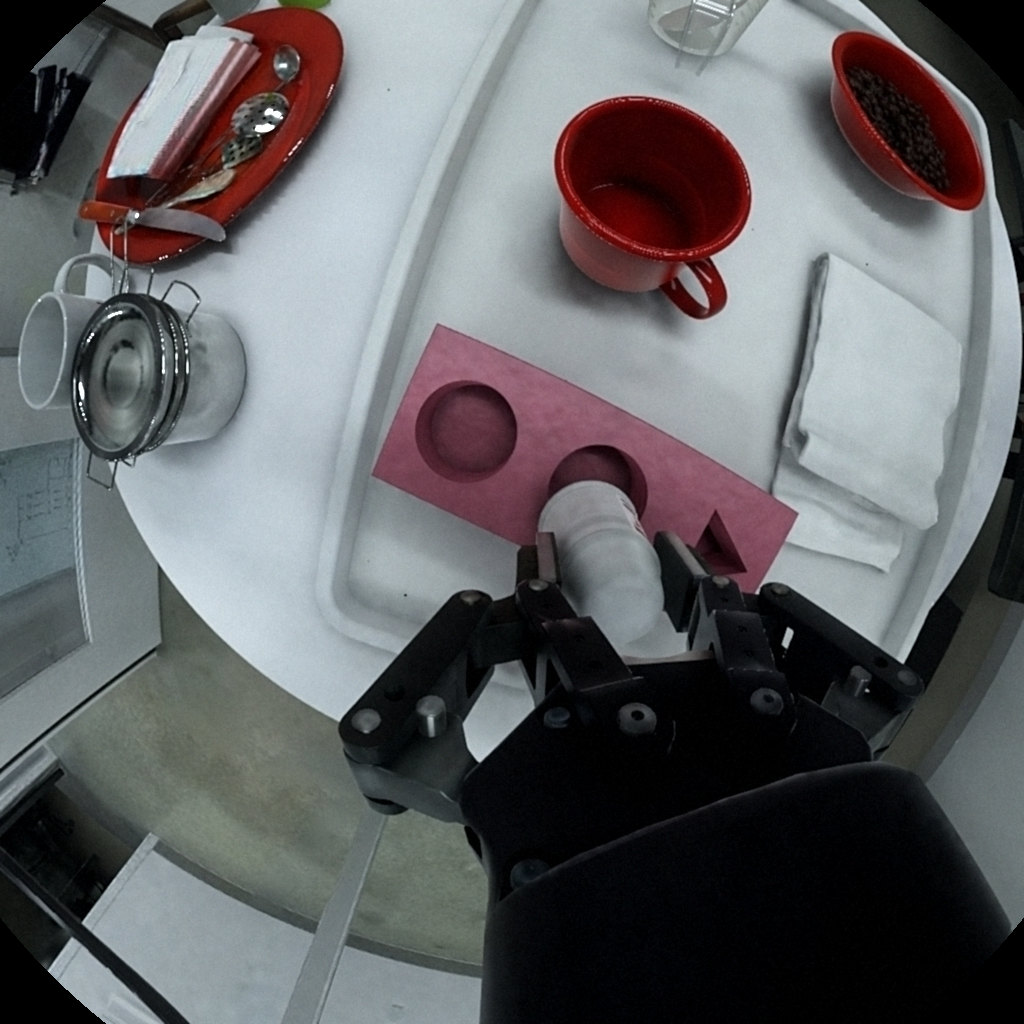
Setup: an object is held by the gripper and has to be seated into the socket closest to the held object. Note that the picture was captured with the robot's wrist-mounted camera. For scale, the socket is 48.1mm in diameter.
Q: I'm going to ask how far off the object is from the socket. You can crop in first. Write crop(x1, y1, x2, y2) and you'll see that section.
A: crop(450, 380, 720, 650)
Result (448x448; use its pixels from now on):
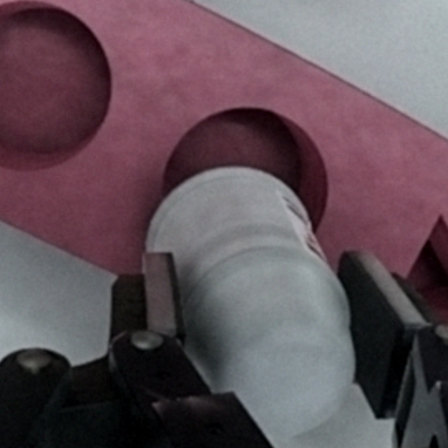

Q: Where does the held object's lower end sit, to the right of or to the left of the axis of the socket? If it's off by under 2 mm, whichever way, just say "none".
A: Left

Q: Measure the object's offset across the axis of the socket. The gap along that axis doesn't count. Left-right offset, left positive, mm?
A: 5.6 mm

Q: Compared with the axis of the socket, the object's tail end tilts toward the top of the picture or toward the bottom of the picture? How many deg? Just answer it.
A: 6° down

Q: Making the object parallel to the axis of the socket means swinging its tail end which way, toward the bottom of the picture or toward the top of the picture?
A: Up

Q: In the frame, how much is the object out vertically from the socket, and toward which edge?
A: 13.3 mm, toward the bottom edge

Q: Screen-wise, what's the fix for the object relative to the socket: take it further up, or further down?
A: Take it further up on the screen.

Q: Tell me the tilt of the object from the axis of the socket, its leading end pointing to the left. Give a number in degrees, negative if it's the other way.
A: 2

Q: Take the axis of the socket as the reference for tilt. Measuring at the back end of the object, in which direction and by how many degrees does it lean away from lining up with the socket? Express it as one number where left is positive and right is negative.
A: -2°

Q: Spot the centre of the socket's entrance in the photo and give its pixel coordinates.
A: (246,191)

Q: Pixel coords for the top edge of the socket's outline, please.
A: (248,106)

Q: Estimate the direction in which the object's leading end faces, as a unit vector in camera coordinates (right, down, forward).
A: [0.01, -0.33, 0.94]

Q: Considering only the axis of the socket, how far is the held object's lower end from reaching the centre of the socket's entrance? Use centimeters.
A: Unclear when looking along the axis: about 0.60 to 2.80 cm. A look from the side would help.

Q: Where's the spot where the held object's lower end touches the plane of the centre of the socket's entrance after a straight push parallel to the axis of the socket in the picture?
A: (225,237)

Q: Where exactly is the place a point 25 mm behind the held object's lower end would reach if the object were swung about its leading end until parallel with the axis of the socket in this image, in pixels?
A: (241,273)
